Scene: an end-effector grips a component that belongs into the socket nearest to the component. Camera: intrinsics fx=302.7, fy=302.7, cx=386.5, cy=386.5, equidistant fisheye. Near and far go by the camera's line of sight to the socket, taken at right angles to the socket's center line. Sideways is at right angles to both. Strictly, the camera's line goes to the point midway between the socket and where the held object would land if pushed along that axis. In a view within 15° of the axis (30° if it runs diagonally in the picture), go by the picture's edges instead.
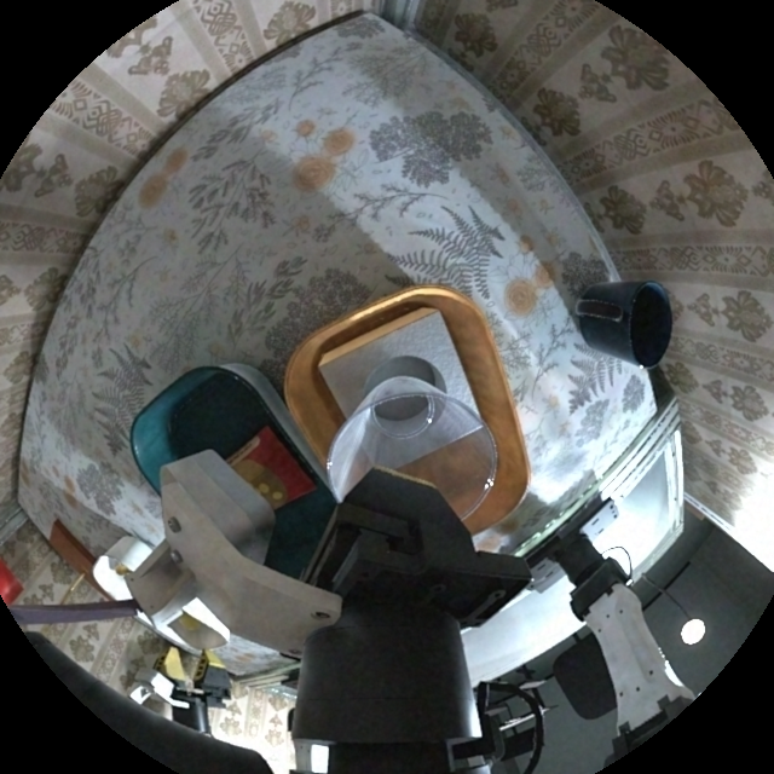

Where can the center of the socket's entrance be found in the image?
[405, 398]

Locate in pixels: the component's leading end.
[401, 408]

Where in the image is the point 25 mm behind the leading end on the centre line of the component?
[404, 420]

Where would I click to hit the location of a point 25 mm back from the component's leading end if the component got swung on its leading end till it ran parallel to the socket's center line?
[407, 420]

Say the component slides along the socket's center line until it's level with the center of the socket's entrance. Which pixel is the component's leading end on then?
[401, 406]

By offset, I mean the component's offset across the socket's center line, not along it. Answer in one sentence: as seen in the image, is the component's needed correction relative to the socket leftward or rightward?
Its needed correction is rightward.

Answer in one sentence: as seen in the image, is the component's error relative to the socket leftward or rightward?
Its error is leftward.

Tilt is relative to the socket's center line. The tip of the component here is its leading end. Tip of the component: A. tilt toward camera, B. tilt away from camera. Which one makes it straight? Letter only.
A

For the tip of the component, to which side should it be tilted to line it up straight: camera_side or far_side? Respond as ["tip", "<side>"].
["tip", "camera_side"]

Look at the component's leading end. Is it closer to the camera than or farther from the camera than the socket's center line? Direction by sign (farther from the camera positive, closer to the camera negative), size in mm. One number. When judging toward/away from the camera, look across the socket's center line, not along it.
4.4
